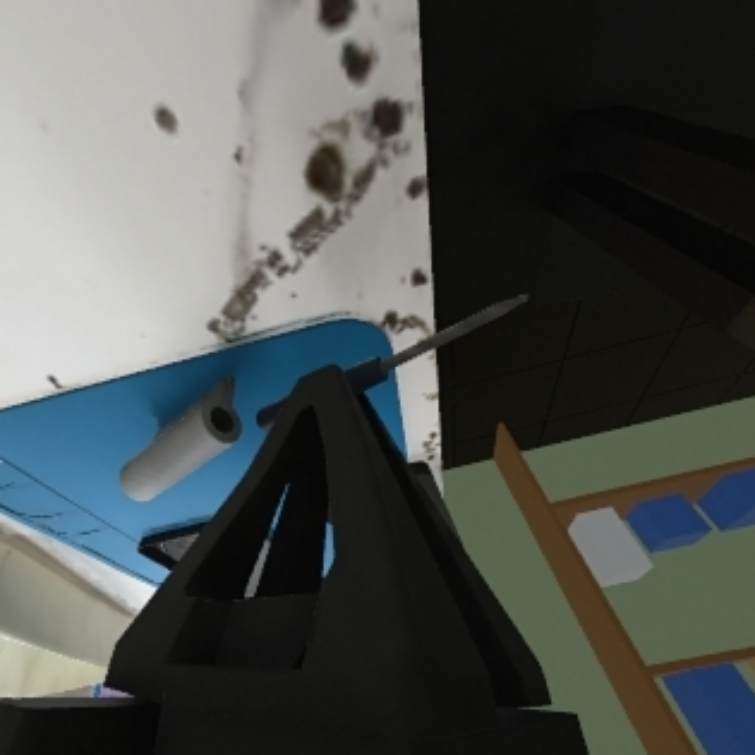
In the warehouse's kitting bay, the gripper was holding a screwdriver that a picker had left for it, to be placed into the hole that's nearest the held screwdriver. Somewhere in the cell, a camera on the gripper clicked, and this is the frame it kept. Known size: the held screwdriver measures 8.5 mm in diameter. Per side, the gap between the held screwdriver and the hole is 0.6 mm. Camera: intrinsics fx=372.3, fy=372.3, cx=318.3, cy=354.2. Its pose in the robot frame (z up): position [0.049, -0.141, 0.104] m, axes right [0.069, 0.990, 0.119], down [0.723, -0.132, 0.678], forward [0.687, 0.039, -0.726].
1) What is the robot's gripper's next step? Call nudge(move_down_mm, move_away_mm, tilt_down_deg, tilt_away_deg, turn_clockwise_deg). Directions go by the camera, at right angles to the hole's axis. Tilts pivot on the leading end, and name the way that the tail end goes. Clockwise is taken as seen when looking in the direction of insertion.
nudge(-8.1, -6.6, -8, 5, 0)
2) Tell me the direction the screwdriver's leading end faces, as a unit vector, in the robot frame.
[0.55, -0.82, -0.15]
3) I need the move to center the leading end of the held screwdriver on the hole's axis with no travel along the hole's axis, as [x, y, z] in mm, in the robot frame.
[-8.4, -6.3, -0.2]
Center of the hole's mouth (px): x=222, y=420
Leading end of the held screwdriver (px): x=263, y=421
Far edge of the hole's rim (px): x=230, y=414
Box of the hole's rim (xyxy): [210, 406, 233, 433]
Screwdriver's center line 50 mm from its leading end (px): x=393, y=362
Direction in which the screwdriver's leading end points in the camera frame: [-0.79, 0.40, 0.46]
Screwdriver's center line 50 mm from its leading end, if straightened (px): x=383, y=338
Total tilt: 9 degrees
